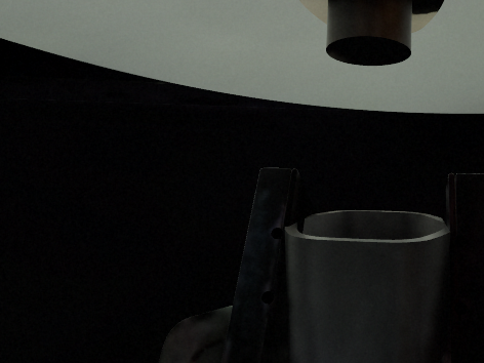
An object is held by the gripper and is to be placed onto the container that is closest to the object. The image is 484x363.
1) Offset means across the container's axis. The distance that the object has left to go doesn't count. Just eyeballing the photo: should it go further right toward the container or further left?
It should go further left.

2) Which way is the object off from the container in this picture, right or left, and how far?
Right, 2 mm

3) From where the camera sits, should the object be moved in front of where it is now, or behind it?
behind

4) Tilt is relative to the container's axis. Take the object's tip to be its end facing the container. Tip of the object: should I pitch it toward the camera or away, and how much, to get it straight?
Away, 5.5°

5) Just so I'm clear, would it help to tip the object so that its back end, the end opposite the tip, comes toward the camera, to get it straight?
Yes
